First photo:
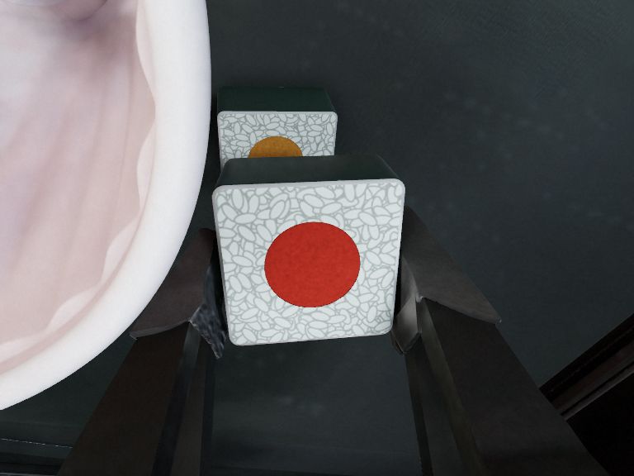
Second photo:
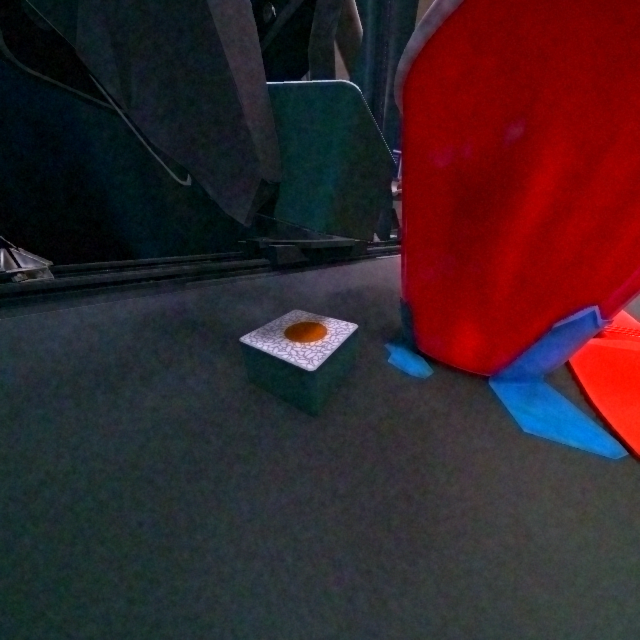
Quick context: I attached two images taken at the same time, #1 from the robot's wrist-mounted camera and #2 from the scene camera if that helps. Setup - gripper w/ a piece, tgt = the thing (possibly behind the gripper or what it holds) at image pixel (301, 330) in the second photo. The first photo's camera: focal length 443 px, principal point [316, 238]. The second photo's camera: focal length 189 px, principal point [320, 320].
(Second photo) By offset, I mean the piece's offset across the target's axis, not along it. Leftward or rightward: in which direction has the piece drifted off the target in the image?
Rightward
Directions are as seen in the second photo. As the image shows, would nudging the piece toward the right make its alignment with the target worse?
Yes
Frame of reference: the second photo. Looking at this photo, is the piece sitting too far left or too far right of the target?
It's sitting too far right.
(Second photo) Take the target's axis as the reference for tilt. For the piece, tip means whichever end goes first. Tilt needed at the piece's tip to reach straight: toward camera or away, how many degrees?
Toward, 4.7°
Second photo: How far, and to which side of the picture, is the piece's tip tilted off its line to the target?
15.5° to the left
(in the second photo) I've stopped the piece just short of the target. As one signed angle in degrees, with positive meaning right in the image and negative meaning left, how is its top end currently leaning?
15.5°
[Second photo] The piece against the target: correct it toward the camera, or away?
away
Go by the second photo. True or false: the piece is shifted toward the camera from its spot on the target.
True
